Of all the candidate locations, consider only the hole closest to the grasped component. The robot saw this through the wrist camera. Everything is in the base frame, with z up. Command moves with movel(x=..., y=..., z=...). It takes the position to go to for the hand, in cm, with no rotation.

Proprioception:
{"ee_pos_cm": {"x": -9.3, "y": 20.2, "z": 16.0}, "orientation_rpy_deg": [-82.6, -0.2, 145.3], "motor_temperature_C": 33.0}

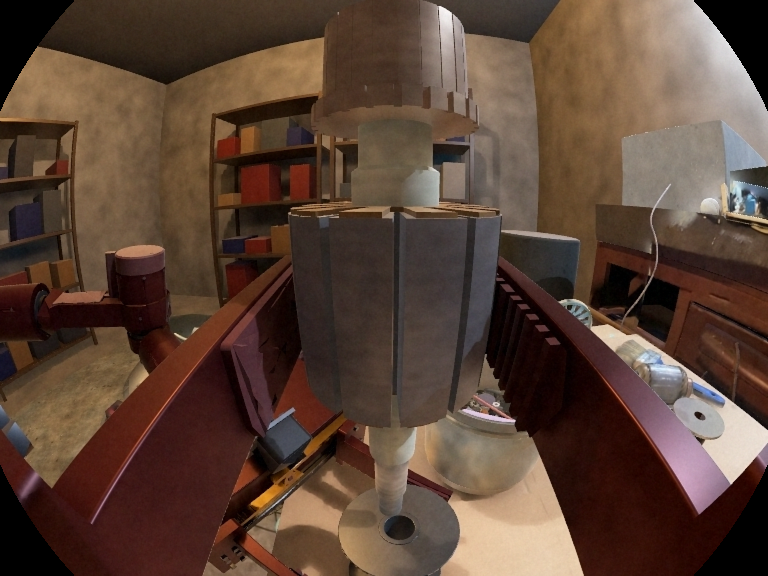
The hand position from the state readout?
{"x": -9.3, "y": 20.2, "z": 16.0}

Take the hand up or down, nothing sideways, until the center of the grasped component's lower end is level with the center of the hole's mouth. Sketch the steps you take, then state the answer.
Now at {"x": -9.3, "y": 20.2, "z": 16.0}
Move by {"x": 0.0, "y": 0.0, "z": -1.1}
x: -9.3 + 0.0 = -9.3
y: 20.2 + 0.0 = 20.2
z: 16.0 - 1.1 = 14.9
=> movel(x=-9.3, y=20.2, z=14.9)

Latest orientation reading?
[-82.6, -0.2, 145.3]
